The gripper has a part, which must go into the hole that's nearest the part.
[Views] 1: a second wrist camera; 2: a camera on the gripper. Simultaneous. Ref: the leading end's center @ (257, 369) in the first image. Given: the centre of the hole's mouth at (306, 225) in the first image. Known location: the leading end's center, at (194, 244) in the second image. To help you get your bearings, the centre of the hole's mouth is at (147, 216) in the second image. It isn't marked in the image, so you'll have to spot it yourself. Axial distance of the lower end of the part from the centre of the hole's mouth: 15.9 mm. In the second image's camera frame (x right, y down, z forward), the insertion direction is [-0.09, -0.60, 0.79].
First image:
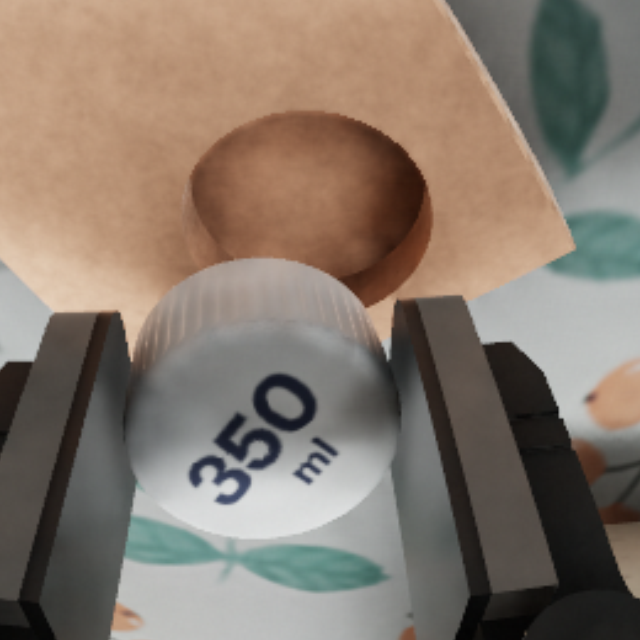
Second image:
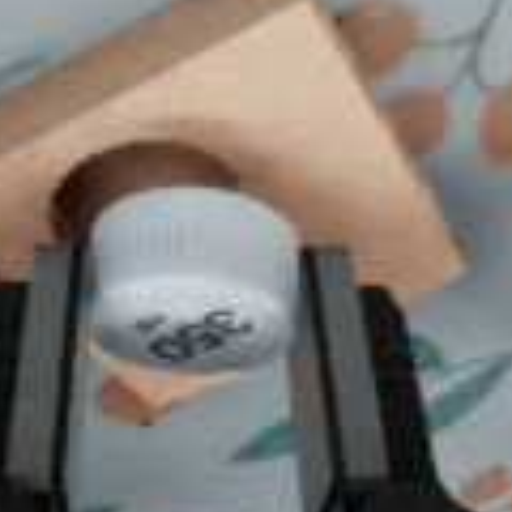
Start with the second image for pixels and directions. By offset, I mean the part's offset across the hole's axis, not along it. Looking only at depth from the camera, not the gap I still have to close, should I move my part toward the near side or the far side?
Toward the far side.
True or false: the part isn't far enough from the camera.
True
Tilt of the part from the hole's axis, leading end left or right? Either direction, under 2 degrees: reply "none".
right
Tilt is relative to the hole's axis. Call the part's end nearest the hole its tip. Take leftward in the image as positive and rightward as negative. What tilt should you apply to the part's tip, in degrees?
10°
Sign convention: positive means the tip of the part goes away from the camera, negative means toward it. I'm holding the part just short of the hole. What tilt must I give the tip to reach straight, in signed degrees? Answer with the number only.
11
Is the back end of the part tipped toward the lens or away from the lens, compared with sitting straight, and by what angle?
Away from the lens, 11°
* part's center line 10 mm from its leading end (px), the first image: (262, 419)
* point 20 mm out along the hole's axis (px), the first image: (301, 332)
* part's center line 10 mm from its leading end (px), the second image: (190, 305)
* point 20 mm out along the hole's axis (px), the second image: (157, 311)
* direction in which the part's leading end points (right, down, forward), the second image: [0.07, -0.75, 0.65]
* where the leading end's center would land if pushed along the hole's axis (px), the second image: (184, 169)
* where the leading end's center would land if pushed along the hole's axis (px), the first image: (266, 285)
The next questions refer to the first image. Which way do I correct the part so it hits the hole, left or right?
right
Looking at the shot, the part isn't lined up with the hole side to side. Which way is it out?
Left
